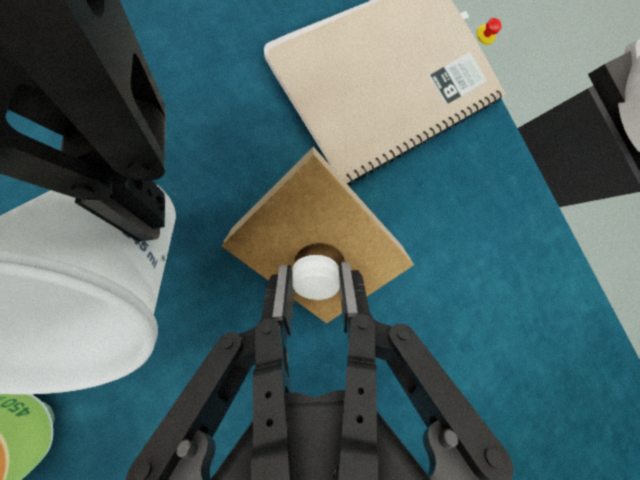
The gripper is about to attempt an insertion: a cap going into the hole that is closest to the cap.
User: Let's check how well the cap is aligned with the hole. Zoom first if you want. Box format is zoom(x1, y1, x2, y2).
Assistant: zoom(250, 200, 370, 320)
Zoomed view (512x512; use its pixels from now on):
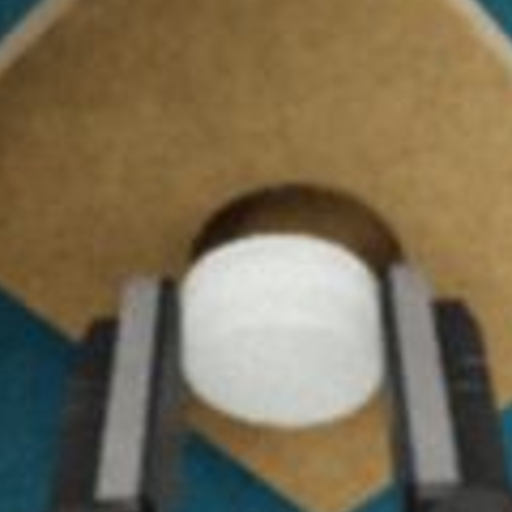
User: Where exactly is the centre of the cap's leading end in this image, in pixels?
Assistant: (279, 295)
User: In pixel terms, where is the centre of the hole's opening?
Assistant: (295, 279)
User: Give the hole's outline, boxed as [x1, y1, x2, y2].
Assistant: [184, 184, 405, 363]
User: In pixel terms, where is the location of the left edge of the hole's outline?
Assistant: (185, 284)
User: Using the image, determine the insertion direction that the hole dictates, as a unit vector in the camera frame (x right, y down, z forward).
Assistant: [-0.04, -0.50, 0.87]
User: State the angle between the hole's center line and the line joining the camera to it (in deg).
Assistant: 35.8°
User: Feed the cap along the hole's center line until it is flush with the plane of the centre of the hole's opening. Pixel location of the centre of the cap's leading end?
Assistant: (279, 275)
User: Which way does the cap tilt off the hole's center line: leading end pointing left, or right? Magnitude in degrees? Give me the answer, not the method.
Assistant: Right, 1.1°
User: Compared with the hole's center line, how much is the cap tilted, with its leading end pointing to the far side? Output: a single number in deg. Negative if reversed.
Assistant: -15.1
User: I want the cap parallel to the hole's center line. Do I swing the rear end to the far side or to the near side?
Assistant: Near side
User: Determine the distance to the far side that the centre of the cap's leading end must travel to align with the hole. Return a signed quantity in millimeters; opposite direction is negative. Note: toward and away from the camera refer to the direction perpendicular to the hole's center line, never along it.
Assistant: 0.8
